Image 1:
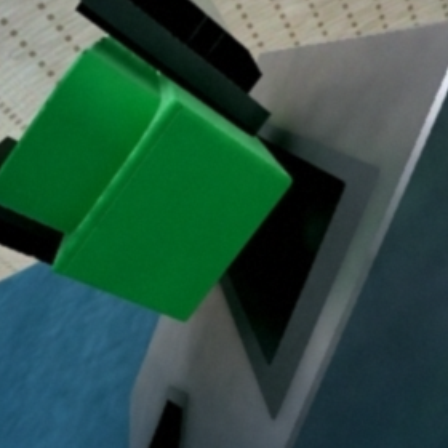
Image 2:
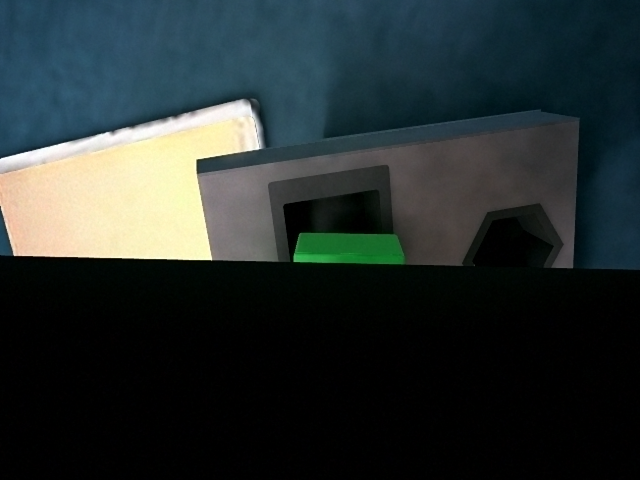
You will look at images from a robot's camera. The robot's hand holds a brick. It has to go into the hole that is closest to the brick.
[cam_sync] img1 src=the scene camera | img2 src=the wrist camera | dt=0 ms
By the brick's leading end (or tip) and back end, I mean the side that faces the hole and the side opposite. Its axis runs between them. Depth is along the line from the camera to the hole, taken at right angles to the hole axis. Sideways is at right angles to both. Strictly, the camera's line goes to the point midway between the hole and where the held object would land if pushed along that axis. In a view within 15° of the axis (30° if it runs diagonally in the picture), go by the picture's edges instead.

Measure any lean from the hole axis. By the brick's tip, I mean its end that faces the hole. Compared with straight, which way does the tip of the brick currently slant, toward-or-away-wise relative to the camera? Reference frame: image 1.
Away from the camera

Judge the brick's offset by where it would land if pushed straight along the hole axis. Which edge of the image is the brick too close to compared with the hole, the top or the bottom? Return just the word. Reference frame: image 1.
top

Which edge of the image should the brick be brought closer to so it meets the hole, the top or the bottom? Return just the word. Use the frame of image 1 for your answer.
bottom

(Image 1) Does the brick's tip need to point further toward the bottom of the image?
No

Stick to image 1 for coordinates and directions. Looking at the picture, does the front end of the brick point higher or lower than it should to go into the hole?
lower

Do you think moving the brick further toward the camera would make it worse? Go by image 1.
No
